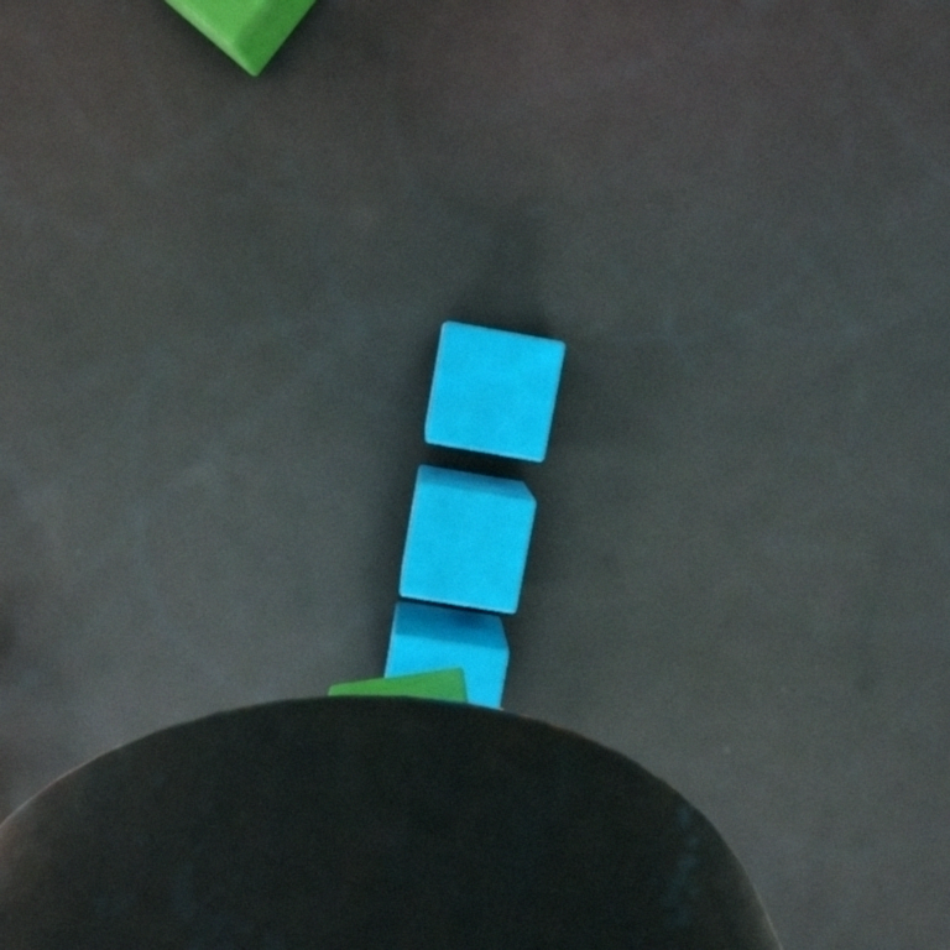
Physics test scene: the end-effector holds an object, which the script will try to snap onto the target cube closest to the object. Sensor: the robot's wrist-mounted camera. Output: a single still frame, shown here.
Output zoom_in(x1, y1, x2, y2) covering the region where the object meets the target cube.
zoom_in(210, 520, 600, 910)
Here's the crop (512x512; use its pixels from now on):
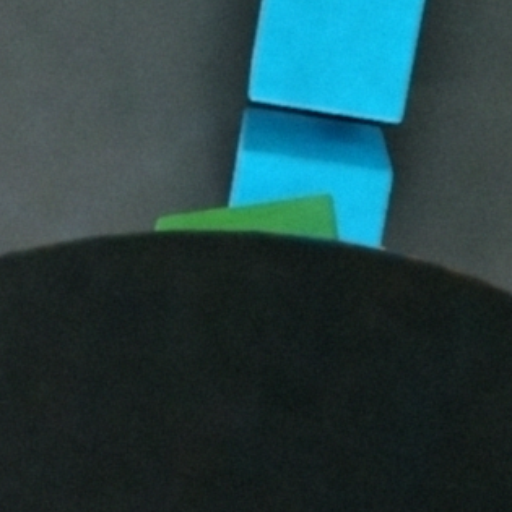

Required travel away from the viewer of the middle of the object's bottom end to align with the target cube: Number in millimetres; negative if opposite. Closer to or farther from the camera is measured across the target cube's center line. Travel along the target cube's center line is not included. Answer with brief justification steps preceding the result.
Leading end at (257, 286), target cube at (305, 232)
Gap along the axis ≈ 30.5 mm
Pushed straight on, it lands at (260, 220)
Its miss has a component of 12.6 px toward the viewer
Scale that way ≈ 4.88 px/mm
Offset = 12.6 / 4.88 = 2.6 mm
Answer: +2.6

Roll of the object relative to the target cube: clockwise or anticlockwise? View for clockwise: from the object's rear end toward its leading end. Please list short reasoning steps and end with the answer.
Across its leading end, its midline runs from (170, 299) to (344, 273)
Matched to the target cube, that would run from (170, 274) to (343, 298)
So it's rolled about 17° anticlockwise
Answer: anticlockwise
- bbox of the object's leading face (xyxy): [156, 189, 356, 381]
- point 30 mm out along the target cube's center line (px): (308, 298)
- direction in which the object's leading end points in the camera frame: [-0.05, -0.13, 0.99]
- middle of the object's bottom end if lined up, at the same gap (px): (308, 299)
